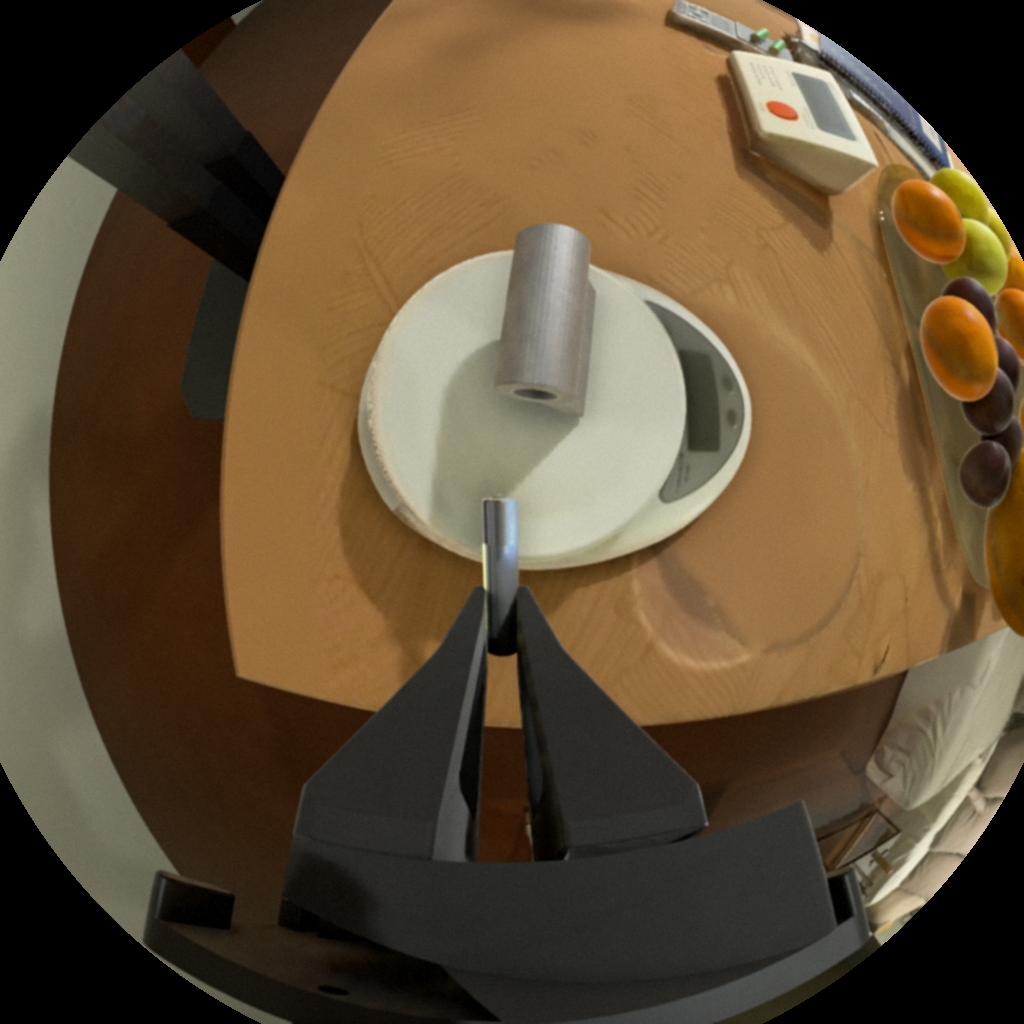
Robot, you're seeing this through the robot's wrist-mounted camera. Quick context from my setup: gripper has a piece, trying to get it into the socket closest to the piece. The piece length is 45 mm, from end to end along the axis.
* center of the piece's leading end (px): (499, 494)
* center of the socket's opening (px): (534, 394)
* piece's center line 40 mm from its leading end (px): (501, 635)
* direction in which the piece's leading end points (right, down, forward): [-0.01, -0.99, -0.10]
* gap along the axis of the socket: 27 mm
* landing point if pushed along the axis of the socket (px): (511, 396)
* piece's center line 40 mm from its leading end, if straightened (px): (482, 634)
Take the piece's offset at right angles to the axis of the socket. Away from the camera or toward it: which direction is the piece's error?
Away from the camera.
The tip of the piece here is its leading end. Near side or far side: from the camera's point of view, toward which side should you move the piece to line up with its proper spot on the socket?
Near side
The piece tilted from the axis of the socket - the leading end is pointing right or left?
left
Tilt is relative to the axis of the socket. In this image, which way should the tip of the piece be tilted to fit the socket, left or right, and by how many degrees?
Right, 8 degrees
